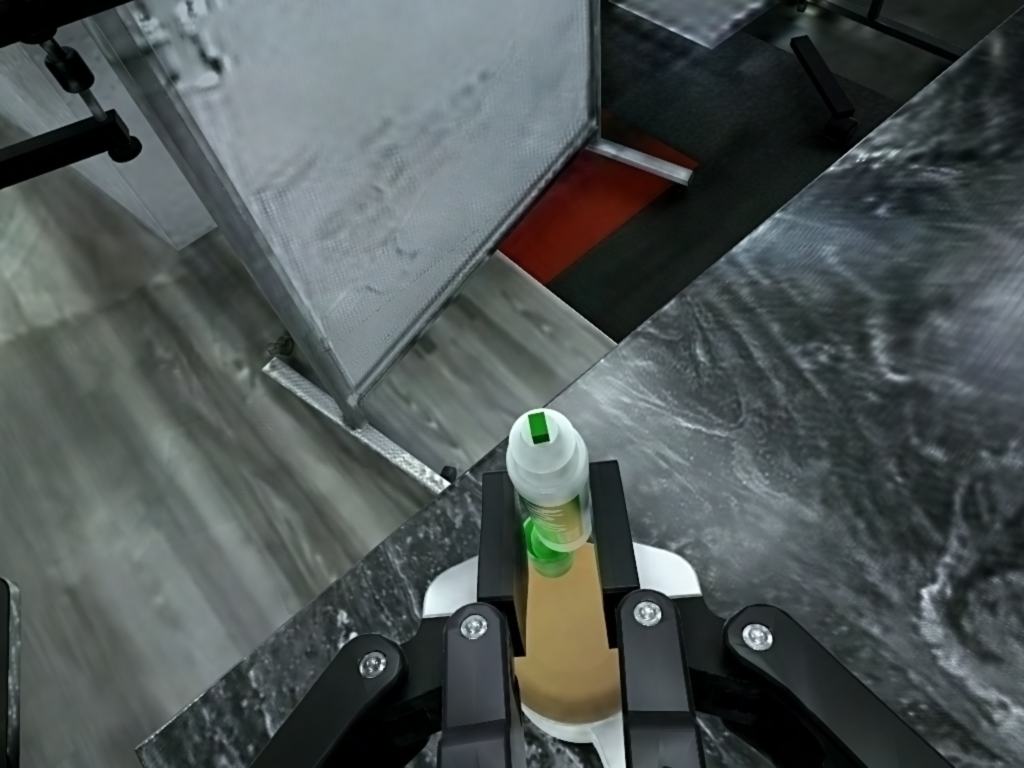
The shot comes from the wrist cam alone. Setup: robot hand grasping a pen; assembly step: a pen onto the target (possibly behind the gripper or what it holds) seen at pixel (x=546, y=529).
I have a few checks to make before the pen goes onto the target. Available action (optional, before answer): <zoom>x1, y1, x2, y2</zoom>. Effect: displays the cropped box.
<zoom>500, 450, 620, 570</zoom>
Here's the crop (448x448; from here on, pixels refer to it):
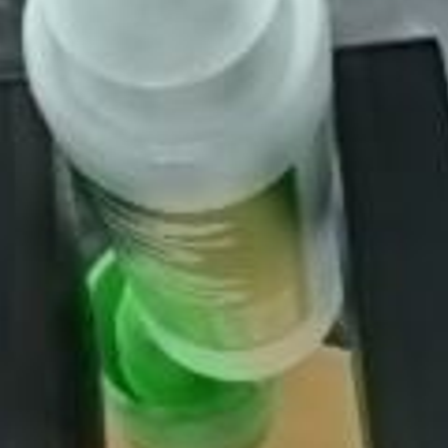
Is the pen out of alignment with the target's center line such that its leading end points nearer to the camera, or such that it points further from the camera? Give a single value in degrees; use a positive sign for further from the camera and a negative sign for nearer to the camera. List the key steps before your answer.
If it were straight, the pen would be seen about 20° from end-on
It's seen about 8° from end-on
Its upper end leans 20 - 8 = 12° nearer to the camera, so its leading end points further from the camera
Answer: +12
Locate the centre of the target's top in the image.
(173, 298)
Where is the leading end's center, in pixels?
(237, 272)
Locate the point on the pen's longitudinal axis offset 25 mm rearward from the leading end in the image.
(225, 225)
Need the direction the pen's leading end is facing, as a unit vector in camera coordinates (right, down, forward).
[0.11, 0.33, 0.94]
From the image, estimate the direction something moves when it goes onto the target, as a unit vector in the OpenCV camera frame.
[0.12, 0.52, 0.84]
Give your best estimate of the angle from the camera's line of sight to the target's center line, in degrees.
20
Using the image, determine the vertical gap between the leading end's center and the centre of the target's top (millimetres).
3.5
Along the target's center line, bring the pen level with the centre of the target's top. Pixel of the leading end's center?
(239, 286)
